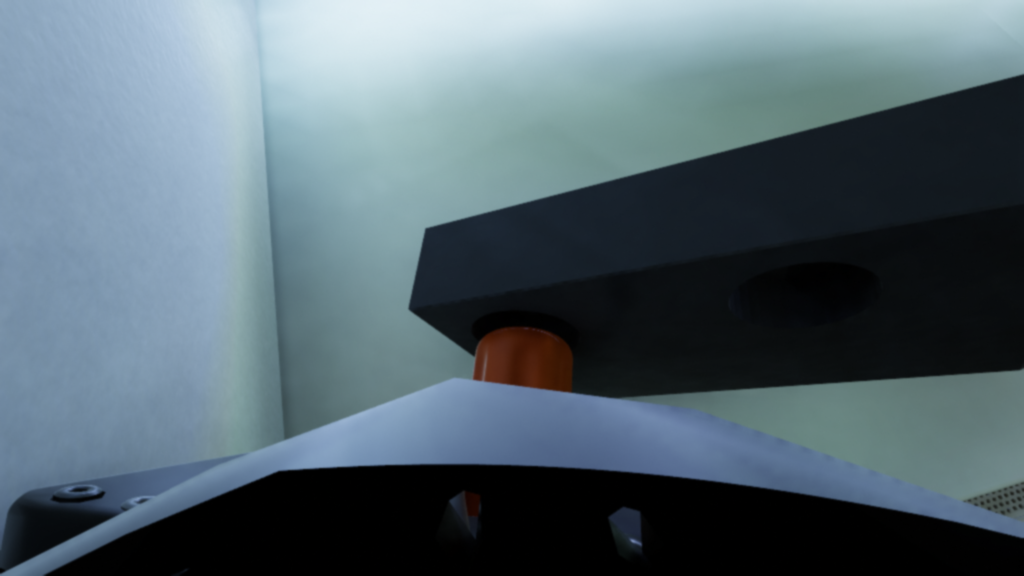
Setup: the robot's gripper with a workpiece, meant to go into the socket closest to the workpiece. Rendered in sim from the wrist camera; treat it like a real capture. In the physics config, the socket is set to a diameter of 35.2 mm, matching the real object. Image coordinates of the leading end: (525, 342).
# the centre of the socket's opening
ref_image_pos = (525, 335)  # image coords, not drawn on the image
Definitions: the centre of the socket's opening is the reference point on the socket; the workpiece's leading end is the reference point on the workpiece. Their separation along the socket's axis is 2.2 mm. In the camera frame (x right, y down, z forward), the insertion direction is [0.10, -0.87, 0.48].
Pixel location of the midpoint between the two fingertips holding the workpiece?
(514, 471)
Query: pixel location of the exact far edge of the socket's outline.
(523, 356)
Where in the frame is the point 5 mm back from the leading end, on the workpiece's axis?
(524, 356)
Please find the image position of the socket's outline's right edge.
(580, 340)
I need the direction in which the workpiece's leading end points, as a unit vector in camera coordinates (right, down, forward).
[0.09, -0.87, 0.49]
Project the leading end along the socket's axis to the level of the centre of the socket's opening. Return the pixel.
(525, 336)
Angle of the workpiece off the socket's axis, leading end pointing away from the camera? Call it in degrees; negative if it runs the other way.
0
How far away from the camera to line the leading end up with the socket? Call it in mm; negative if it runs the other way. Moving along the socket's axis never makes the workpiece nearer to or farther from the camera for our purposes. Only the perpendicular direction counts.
0
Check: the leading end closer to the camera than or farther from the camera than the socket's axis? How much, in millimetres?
0 mm
